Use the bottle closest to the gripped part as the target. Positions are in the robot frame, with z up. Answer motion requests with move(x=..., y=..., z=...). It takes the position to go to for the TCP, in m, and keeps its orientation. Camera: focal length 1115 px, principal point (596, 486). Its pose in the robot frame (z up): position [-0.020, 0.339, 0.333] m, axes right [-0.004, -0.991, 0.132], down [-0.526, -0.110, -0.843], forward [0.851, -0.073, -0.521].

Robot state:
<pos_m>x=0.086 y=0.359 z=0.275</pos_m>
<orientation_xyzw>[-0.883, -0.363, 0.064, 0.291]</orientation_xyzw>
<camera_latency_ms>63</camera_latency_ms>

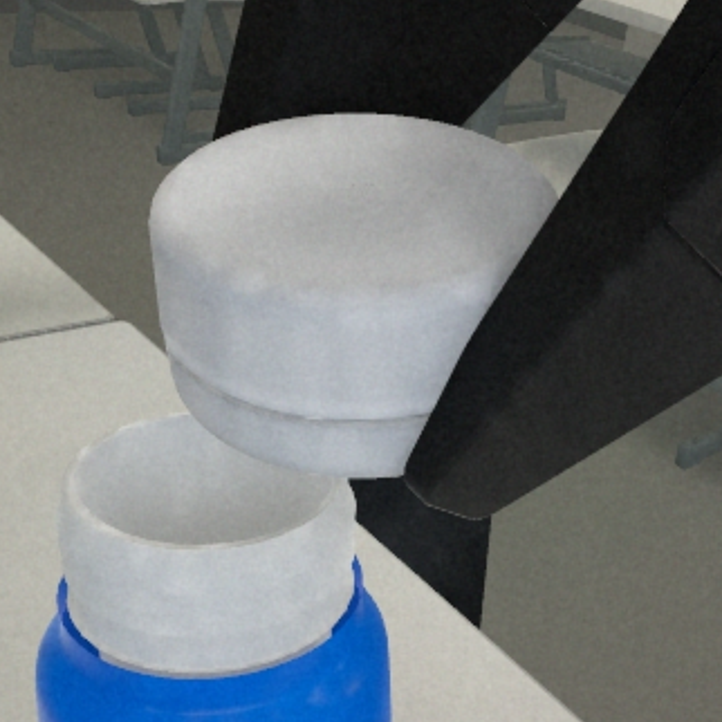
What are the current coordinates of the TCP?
x=0.086 y=0.359 z=0.275

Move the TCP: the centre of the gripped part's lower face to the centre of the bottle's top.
move(x=0.090, y=0.379, z=0.255)

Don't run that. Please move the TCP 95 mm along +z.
move(x=0.086, y=0.359, z=0.370)
